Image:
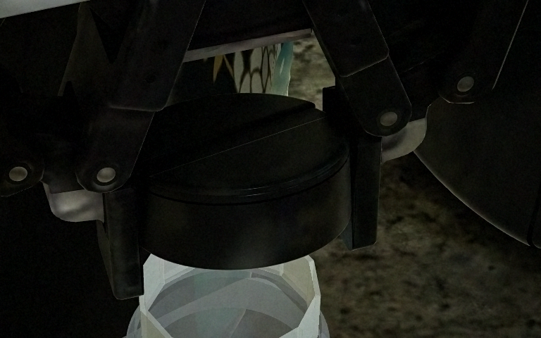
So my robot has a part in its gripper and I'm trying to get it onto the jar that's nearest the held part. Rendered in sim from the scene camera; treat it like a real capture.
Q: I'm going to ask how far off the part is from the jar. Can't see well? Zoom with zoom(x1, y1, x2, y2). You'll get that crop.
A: zoom(110, 8, 440, 338)
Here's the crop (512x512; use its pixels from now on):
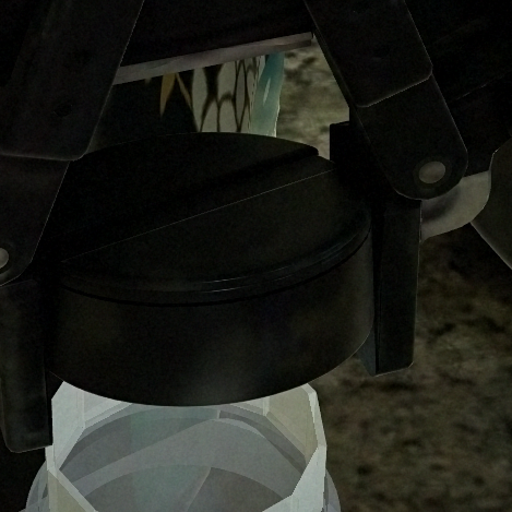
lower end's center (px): [200, 321]
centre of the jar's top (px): [183, 429]
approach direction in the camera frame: [-0.02, 0.72, 0.69]
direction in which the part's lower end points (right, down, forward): [0.05, 0.90, 0.44]
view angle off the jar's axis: 42°
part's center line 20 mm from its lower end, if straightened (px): [201, 226]
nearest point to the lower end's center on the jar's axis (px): [184, 289]
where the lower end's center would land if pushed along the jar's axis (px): [199, 461]
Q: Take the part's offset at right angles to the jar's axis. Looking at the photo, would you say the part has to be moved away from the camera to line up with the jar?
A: Yes
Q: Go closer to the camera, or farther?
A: Farther.
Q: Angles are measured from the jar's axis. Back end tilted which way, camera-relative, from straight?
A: Away from the camera.
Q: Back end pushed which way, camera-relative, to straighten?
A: Toward the camera.
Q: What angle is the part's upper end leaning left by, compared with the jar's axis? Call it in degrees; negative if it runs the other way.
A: 4
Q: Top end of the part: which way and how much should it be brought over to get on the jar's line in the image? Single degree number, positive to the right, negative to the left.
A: 4°
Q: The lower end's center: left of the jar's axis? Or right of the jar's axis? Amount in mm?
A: right, 2.5 mm
